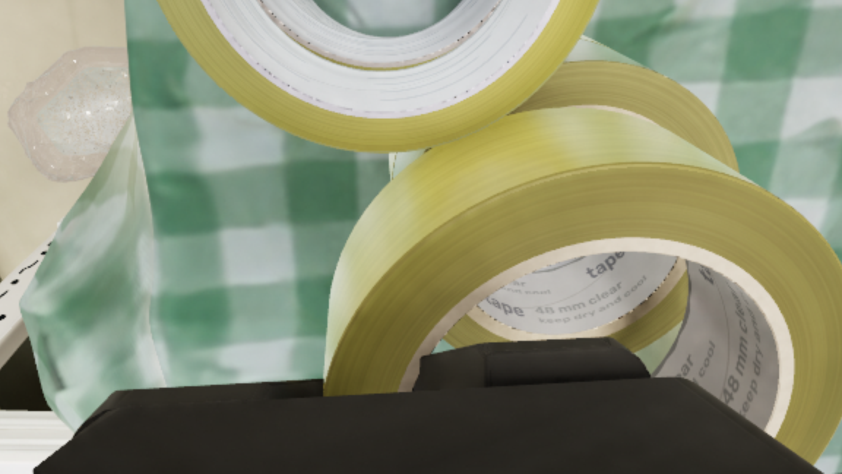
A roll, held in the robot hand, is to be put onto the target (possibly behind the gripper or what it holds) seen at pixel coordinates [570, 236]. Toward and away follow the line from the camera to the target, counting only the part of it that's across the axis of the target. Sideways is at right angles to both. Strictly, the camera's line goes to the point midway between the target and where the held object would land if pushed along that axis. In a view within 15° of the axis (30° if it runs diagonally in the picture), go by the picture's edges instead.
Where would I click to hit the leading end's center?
[543, 315]
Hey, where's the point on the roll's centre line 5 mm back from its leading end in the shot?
[548, 326]
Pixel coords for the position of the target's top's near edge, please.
[492, 87]
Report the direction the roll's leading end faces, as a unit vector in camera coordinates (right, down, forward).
[-0.09, -0.40, 0.91]
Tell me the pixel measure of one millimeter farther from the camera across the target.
2.7
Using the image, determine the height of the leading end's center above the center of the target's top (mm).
33.1
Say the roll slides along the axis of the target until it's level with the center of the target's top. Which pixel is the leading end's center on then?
[516, 256]
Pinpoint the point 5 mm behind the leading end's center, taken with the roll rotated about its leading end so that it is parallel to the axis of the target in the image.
[548, 326]
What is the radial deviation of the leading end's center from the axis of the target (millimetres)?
18.1
